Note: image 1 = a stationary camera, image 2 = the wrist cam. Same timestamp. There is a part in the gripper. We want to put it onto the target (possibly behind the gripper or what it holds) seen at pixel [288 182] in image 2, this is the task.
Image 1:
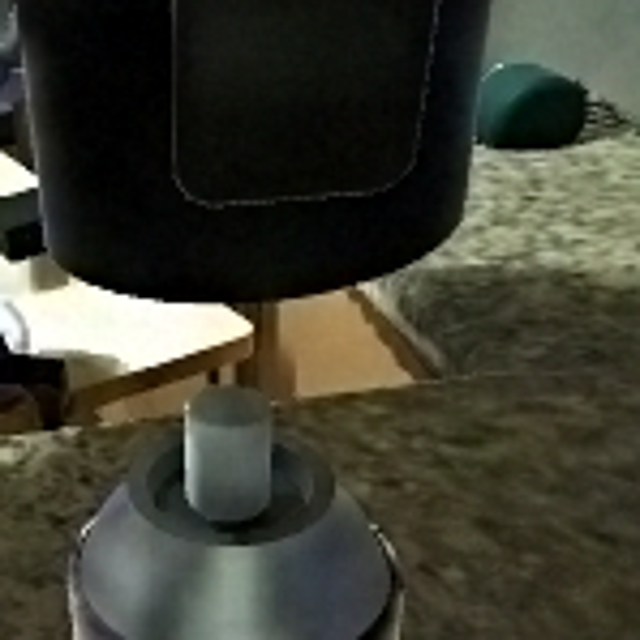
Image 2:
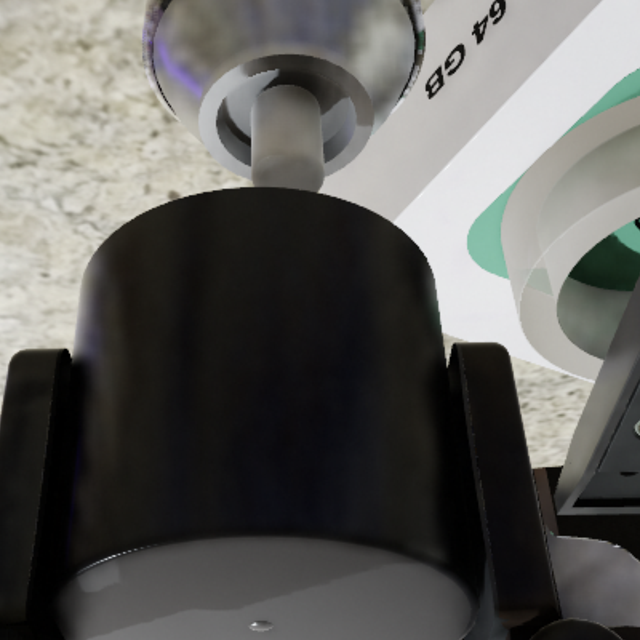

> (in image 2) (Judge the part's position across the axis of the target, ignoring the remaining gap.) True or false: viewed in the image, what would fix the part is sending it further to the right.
True
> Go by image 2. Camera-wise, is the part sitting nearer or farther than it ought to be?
nearer
